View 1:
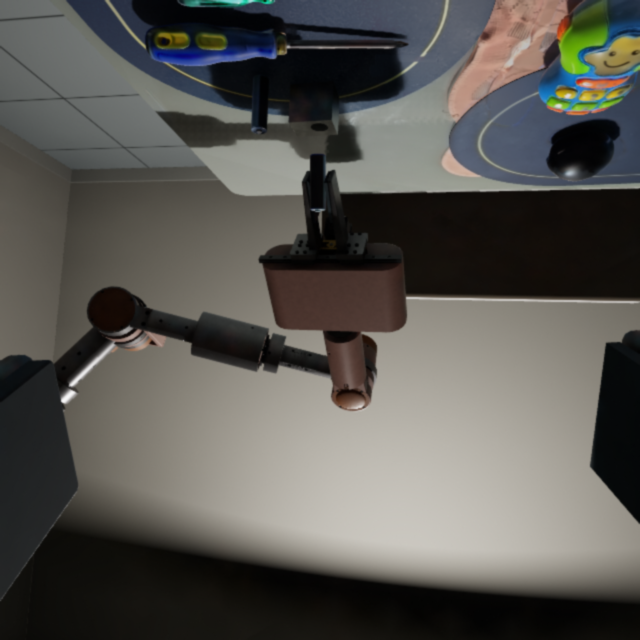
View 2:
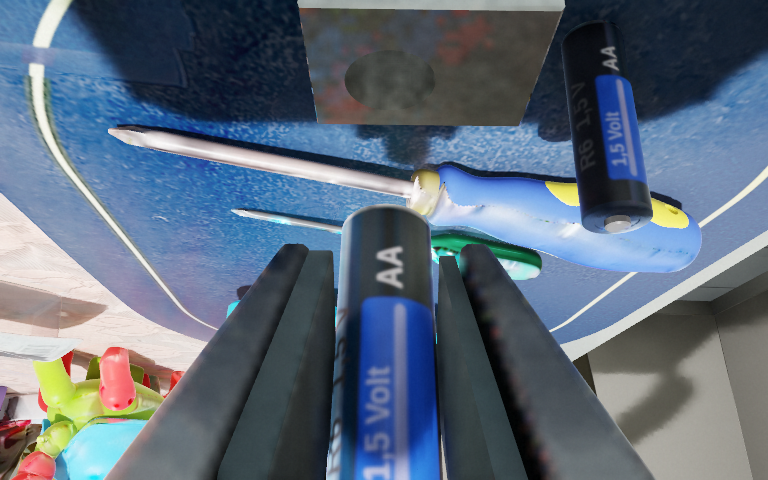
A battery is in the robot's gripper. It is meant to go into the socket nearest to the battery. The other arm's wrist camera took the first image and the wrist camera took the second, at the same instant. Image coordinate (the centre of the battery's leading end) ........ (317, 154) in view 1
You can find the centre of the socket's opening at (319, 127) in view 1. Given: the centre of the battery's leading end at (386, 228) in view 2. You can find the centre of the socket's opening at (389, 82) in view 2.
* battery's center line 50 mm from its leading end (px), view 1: (317, 211)
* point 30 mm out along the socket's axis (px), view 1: (317, 159)
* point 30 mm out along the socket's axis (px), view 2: (388, 238)
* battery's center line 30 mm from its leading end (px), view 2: (385, 415)
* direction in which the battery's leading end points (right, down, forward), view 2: [0.01, -0.81, 0.59]
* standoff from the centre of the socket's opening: 27 mm
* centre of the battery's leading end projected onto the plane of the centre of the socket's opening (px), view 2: (387, 91)
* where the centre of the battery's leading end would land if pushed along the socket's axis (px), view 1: (319, 126)

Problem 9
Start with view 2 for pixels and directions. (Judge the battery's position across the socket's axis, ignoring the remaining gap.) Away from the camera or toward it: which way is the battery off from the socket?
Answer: away

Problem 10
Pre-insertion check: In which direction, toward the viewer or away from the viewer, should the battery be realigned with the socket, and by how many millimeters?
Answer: Toward the viewer, 2 mm

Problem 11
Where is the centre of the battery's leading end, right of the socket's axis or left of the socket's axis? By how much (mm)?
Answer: 0 mm

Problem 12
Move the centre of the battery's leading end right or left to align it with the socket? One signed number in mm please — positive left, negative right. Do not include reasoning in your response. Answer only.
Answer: 0

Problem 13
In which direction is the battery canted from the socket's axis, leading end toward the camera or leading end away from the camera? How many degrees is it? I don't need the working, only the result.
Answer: away, 12°

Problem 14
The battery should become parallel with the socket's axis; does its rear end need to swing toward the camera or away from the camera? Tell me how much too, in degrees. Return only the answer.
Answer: away, 12°

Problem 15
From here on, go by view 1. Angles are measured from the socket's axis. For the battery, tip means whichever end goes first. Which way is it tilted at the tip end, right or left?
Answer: left

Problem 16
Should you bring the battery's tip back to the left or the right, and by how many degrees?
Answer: The right, 3°
